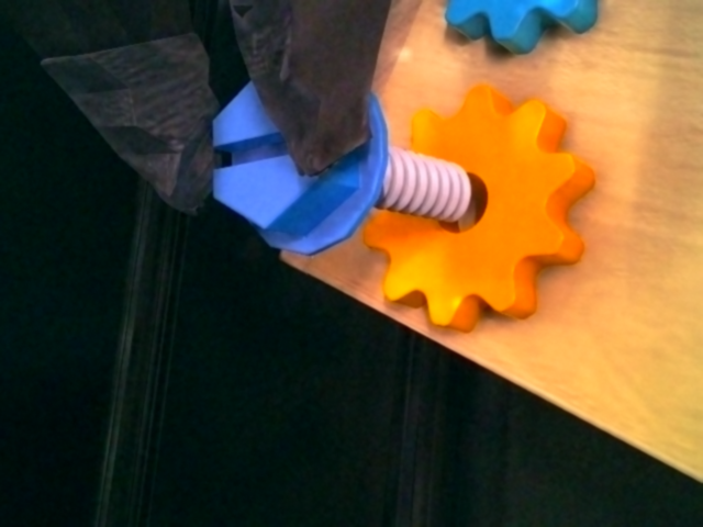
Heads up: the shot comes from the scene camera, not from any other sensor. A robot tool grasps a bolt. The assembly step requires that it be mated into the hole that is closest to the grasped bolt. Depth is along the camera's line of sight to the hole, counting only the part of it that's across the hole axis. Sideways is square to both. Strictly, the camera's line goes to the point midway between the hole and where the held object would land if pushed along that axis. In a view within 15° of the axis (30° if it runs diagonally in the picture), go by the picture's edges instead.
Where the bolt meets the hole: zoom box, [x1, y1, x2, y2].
[310, 80, 540, 310]
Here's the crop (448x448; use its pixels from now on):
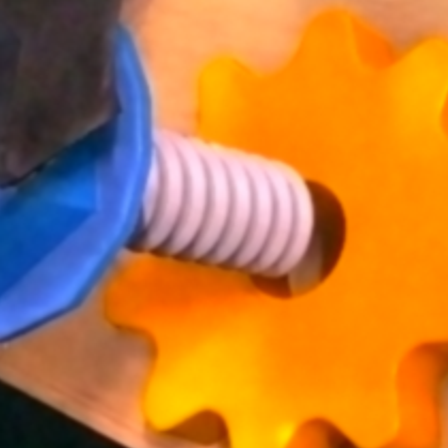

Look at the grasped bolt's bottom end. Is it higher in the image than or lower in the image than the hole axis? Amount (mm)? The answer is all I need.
0.6 mm higher
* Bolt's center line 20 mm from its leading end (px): [172, 201]

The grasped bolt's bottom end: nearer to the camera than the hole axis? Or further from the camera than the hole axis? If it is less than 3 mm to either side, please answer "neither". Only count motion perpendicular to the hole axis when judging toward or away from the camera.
neither

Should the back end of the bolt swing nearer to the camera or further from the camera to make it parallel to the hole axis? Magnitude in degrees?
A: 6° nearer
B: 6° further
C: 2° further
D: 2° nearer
B
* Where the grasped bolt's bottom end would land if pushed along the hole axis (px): [297, 235]
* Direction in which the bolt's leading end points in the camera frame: [0.62, 0.07, 0.78]
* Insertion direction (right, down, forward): [0.64, 0.23, 0.74]
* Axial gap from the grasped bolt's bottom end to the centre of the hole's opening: 3.7 mm
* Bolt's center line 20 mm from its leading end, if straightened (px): [168, 172]

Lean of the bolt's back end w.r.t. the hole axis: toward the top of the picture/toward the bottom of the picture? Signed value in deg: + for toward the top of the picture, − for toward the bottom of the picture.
-7

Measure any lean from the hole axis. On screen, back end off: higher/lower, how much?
Lower, 7°
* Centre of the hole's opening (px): [293, 239]
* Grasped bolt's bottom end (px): [278, 226]
